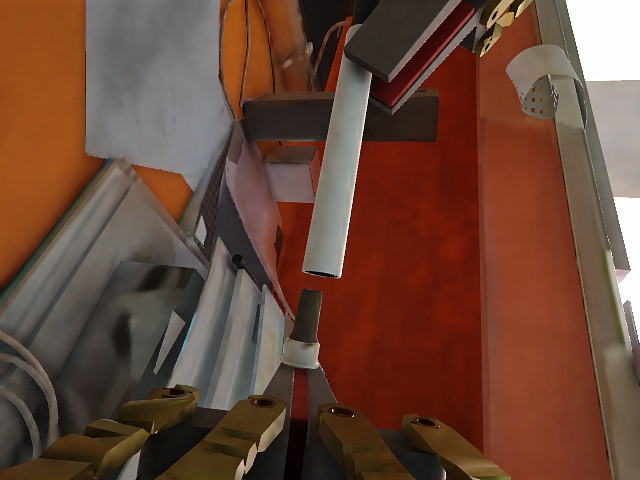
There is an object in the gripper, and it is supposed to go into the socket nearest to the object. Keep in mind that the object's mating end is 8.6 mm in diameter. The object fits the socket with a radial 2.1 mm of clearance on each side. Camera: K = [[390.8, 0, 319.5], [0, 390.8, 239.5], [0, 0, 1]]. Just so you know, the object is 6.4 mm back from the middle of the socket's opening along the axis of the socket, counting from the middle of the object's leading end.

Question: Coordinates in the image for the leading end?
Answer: (312, 289)
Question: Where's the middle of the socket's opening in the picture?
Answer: (321, 274)
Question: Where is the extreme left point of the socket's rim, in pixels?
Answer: (304, 271)
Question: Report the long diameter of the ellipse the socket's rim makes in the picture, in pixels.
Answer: 34 px
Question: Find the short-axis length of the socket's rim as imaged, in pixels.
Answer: 4 px
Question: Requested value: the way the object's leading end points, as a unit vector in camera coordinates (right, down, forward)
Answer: [0.17, -0.98, 0.07]
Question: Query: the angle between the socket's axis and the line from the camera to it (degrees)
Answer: 83°
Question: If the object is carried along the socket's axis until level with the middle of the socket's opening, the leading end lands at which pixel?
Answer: (314, 273)
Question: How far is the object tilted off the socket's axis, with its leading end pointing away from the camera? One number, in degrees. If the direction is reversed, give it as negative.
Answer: -8
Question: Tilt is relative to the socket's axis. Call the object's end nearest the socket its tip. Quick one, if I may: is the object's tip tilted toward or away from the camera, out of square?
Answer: Toward
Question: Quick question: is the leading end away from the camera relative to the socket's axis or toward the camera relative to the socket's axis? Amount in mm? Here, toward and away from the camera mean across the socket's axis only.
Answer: Hard to tell from this view: somewhere between 7.0 mm toward and 6.0 mm away. A closer look or another angle would help.
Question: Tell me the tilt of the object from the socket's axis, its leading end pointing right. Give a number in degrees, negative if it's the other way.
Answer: 1
